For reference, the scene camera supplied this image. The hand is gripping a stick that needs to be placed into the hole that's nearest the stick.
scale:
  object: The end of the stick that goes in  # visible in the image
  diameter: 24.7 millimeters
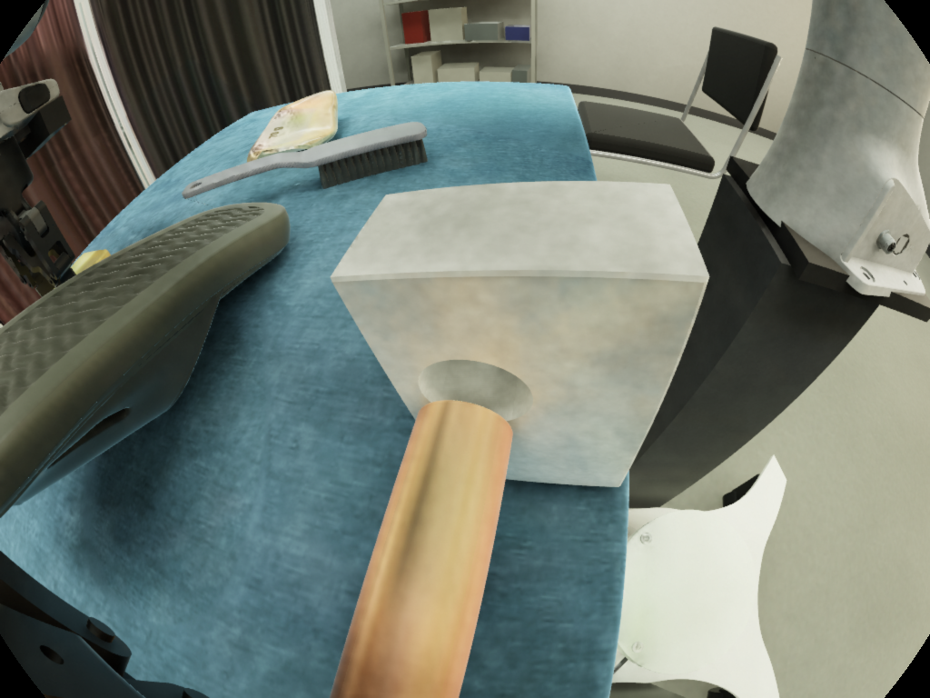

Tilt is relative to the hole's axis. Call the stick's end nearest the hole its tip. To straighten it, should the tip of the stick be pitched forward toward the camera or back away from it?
The tip should be pitched forward toward the camera.

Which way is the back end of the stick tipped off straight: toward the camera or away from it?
The back end is tipped toward the camera.

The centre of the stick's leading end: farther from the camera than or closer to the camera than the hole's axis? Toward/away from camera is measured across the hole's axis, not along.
farther

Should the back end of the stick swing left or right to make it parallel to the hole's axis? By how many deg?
right, 1°

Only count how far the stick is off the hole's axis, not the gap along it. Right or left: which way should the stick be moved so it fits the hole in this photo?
right

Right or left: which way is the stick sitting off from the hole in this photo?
left

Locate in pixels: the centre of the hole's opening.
x=474, y=394

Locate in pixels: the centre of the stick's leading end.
x=465, y=425

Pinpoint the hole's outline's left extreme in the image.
x=418, y=381

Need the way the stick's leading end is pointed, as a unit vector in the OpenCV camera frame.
[0.21, -0.76, 0.61]

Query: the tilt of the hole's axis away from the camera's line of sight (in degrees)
60°

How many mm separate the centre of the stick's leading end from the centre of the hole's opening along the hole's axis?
0.8 mm

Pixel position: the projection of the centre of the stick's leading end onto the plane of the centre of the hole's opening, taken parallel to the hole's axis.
x=465, y=422
